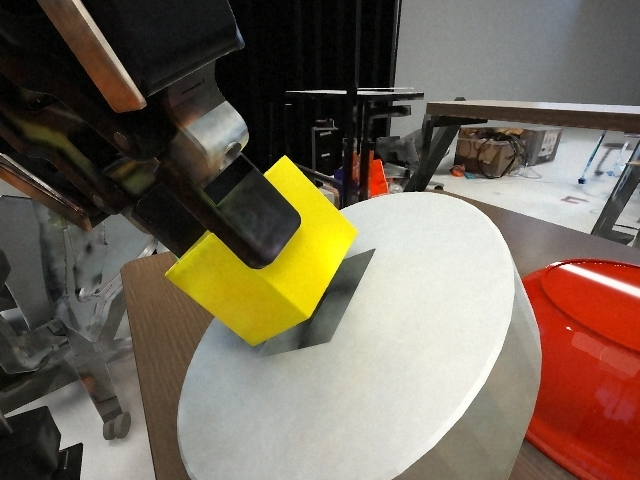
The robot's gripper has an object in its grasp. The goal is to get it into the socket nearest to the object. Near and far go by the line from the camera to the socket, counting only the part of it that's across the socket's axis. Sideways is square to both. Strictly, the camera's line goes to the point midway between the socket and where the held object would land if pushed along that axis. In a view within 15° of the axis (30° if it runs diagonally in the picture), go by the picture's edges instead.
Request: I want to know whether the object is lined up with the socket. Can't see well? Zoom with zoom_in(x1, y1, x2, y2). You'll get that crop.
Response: zoom_in(230, 180, 450, 400)
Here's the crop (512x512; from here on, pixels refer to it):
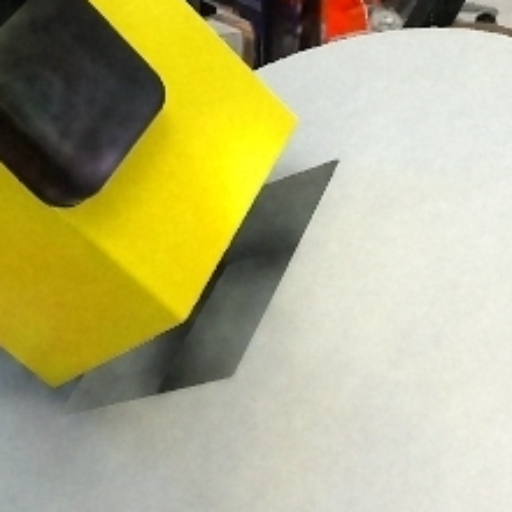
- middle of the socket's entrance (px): [205, 281]
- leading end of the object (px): [180, 249]
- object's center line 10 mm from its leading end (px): [134, 206]
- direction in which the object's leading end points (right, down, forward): [0.67, 0.68, 0.29]
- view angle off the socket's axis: 56°
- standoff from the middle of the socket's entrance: 6.2 mm
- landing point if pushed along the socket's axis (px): [202, 276]
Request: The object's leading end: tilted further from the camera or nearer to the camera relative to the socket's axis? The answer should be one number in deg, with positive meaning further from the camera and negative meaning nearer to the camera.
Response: -10
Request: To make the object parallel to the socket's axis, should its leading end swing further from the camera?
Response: yes
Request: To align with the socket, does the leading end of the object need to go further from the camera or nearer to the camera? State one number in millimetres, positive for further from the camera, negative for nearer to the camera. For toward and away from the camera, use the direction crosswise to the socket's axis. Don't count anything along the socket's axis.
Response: -1.7
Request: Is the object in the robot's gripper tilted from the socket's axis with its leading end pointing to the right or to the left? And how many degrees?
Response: right, 6°
